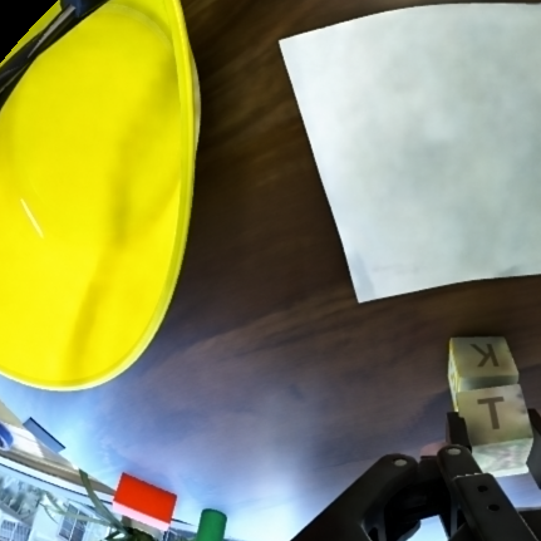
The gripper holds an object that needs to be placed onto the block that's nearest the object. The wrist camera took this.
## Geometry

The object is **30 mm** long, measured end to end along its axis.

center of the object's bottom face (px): [488, 407]
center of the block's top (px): [486, 396]
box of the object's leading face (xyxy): [455, 382, 520, 429]
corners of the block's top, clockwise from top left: [459, 377], [520, 374], [510, 414], [455, 417]
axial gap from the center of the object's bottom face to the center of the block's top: 5.8 mm
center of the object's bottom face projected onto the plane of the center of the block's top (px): [486, 399]
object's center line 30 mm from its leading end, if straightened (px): [501, 460]
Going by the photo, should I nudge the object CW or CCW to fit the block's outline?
Nudge it 9° CW.
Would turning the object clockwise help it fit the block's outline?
Yes.
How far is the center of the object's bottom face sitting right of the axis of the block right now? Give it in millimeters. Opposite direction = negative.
-0.4
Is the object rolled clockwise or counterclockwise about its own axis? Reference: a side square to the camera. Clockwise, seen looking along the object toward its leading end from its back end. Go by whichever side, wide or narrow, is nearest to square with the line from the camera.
clockwise
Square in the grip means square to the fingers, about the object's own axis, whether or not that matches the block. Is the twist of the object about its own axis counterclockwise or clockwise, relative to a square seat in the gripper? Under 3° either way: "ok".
counterclockwise
